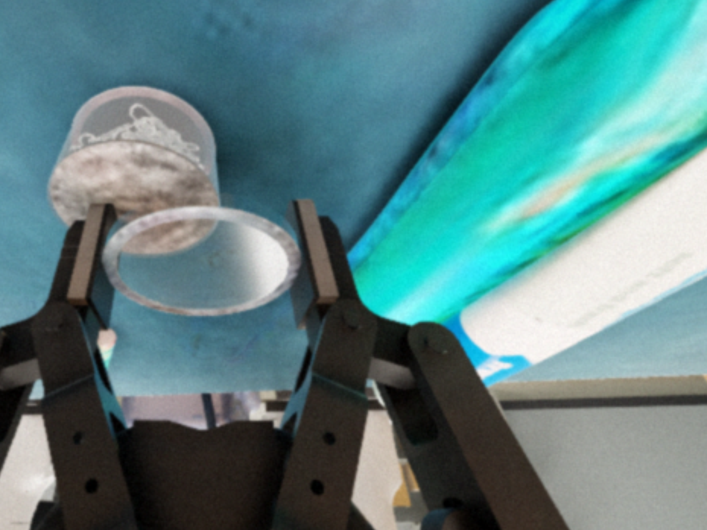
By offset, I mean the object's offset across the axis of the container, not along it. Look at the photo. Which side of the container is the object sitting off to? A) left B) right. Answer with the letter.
B

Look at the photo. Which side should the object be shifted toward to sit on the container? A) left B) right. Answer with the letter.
A
